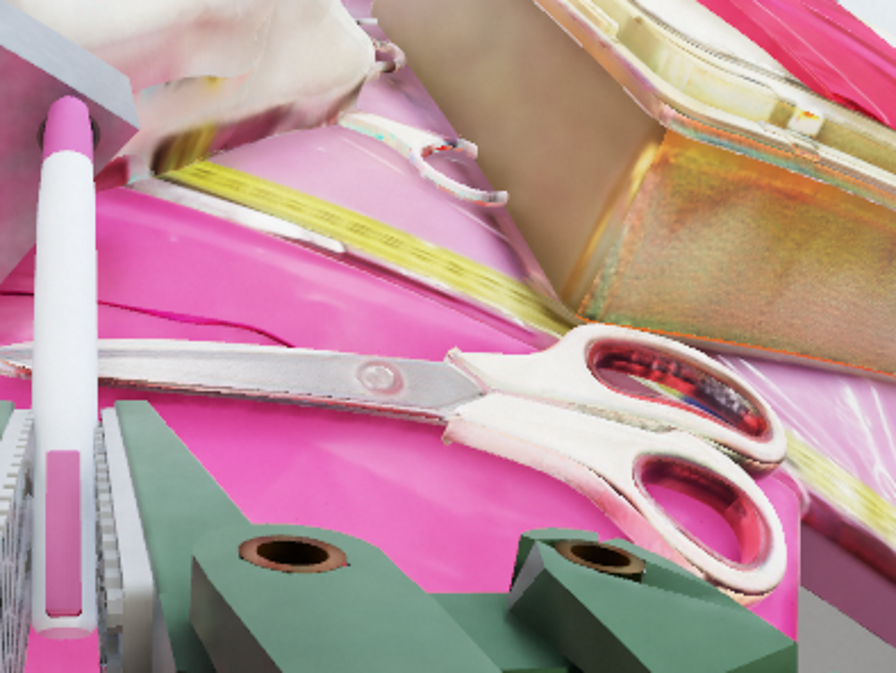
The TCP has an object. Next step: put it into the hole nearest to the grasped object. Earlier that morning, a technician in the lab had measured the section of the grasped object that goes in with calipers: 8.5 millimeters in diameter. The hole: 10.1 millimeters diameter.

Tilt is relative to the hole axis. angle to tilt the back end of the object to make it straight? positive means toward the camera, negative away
+14°
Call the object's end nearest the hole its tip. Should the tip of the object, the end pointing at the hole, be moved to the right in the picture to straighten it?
No
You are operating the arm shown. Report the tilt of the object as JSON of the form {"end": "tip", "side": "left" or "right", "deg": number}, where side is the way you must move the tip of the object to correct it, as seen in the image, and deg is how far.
{"end": "tip", "side": "left", "deg": 4}
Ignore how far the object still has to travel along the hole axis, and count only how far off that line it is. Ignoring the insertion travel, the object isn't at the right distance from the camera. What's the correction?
Move it farther from the camera.
